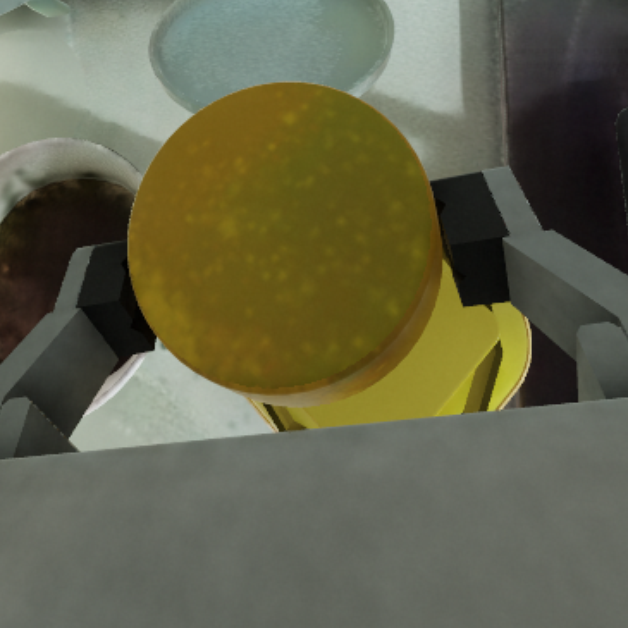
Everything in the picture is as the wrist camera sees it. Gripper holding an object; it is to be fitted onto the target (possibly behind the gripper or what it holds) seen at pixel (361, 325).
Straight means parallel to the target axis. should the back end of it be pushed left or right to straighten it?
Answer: right
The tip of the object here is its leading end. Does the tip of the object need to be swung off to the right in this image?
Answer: No.
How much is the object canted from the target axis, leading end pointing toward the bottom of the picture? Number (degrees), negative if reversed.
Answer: 10
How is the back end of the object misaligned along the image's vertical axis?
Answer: Tilted up
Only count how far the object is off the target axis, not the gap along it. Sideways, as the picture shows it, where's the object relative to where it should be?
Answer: Too far left
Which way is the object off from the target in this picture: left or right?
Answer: left
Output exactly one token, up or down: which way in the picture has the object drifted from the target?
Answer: up
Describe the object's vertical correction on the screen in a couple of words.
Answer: Move it down
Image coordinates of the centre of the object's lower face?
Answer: [291, 244]
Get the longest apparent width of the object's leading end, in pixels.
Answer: 289
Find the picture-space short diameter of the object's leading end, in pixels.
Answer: 278
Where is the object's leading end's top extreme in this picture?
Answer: [289, 120]
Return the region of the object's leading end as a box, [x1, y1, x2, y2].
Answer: [162, 120, 442, 407]
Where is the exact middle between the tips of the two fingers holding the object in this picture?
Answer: [283, 225]
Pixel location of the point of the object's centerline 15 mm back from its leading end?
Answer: [274, 221]
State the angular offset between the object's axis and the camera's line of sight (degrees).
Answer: 21
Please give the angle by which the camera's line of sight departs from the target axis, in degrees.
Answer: 1
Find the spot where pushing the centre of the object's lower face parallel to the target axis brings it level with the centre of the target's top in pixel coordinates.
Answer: [294, 249]
